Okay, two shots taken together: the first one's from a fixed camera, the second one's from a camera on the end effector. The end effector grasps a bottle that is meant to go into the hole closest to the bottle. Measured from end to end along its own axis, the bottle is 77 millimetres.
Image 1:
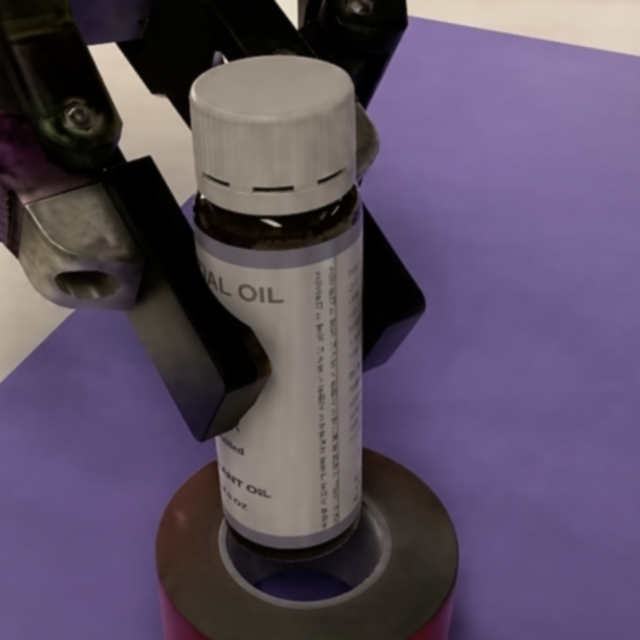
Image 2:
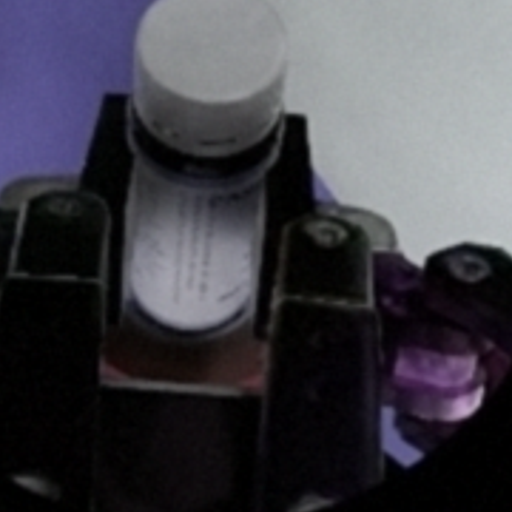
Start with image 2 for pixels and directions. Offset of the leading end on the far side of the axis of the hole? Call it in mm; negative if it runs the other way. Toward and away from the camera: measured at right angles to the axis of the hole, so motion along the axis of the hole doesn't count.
-3
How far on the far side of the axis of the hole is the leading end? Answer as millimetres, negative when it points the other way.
-3
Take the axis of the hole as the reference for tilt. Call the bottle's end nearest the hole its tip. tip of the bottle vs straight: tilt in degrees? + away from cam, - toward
+4°
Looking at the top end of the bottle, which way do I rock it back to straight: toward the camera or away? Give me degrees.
Away from the camera, 4°
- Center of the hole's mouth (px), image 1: (303,537)
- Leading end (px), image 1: (292,515)
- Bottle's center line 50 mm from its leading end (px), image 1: (280,263)
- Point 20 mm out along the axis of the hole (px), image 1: (304,454)
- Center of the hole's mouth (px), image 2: (190,273)
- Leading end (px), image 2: (190,282)
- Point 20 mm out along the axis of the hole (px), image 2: (195,218)
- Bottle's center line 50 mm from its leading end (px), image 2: (203,143)
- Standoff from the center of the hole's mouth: 3 mm
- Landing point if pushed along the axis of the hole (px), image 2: (189,288)
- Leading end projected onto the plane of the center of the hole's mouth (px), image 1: (292,525)
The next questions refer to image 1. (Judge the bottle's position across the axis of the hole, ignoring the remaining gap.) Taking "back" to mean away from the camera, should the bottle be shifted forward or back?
forward
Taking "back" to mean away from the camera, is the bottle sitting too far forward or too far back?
too far back
